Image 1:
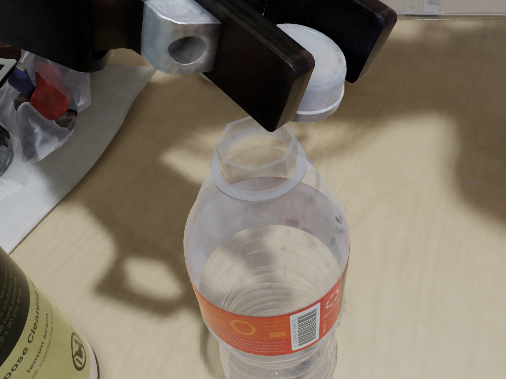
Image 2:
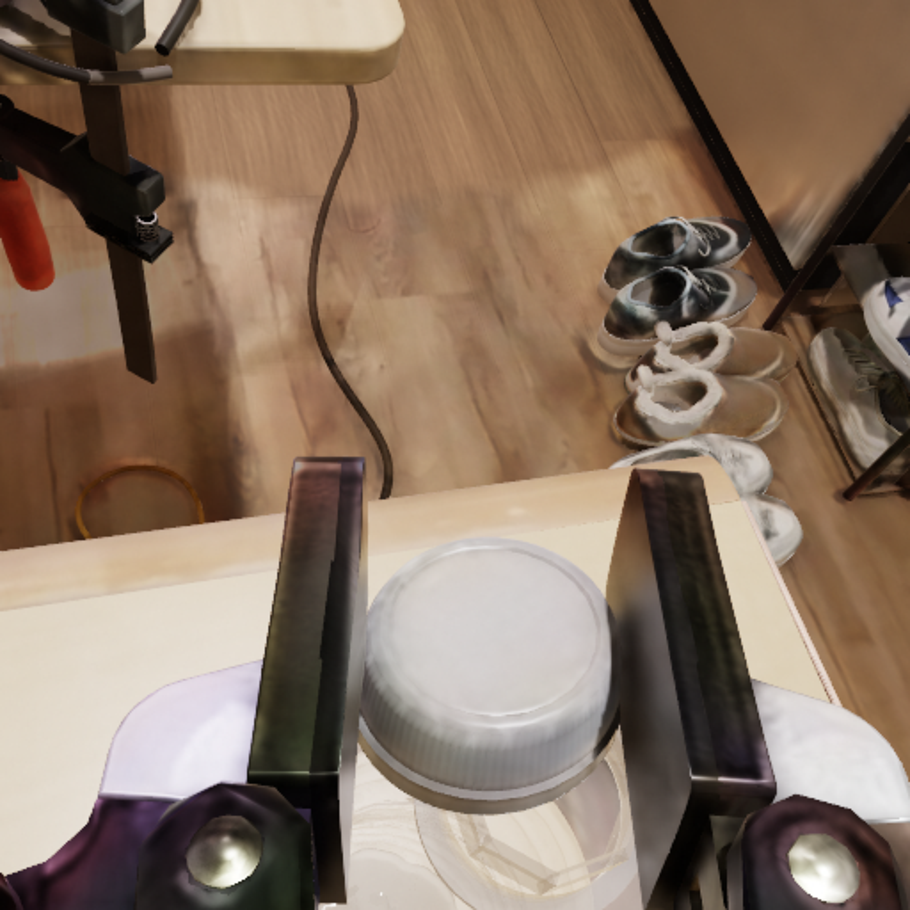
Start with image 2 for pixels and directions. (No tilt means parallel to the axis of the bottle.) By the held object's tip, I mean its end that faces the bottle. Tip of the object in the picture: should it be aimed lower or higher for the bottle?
higher
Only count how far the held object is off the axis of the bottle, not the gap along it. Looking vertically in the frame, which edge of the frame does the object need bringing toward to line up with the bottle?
The bottom edge
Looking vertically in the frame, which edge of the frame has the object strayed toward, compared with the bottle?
The top edge
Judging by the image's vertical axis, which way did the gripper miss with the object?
Up
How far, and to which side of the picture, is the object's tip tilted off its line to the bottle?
8° to the right
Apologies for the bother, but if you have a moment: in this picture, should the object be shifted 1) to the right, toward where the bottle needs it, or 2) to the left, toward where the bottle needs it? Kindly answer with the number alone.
1
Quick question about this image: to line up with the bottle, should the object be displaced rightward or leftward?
It should be displaced rightward.
